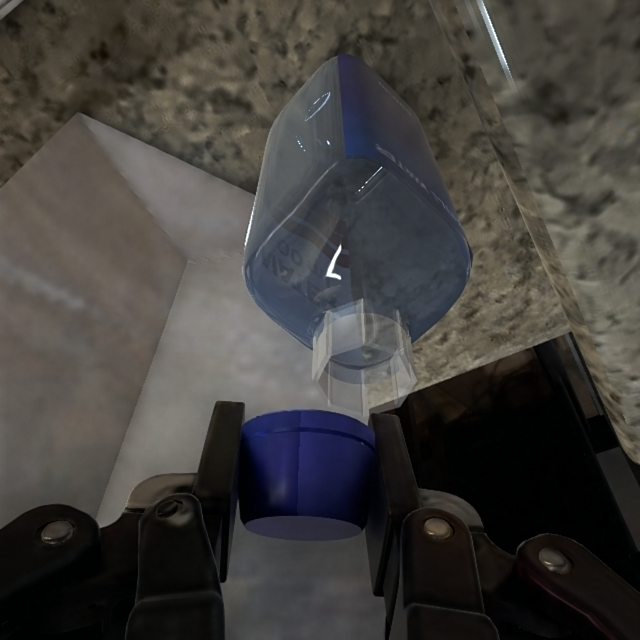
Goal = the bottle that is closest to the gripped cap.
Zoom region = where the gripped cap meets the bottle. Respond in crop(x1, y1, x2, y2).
crop(130, 250, 470, 590)
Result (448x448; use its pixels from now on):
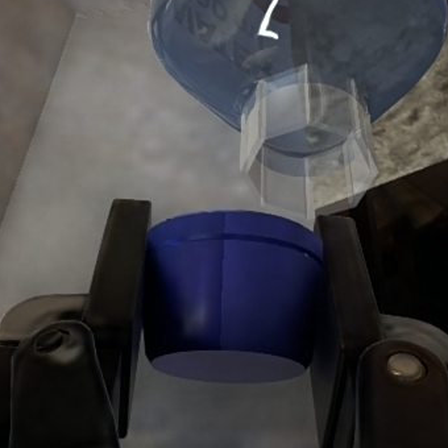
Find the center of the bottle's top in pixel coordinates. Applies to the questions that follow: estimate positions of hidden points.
(309, 172)
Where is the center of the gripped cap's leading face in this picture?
(233, 241)
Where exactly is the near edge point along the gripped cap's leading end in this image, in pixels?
(228, 206)
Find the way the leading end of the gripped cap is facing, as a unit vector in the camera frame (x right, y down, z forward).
[0.03, -0.85, 0.52]
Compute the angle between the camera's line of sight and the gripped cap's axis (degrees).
70 deg
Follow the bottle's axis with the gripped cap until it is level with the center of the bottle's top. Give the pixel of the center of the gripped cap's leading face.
(236, 183)
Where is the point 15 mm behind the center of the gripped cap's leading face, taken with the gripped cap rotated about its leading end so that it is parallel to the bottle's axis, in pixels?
(230, 313)
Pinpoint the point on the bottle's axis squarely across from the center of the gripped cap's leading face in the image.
(312, 231)
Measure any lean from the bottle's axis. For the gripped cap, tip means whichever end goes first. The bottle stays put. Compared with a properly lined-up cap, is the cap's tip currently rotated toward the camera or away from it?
The tip is rotated 20° toward the camera.
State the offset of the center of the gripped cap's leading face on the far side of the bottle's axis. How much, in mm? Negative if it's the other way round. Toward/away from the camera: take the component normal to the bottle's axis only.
+2.7
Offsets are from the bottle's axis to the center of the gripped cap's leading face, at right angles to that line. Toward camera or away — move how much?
2.7 mm toward the camera.
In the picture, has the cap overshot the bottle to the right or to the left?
It has overshot to the left.
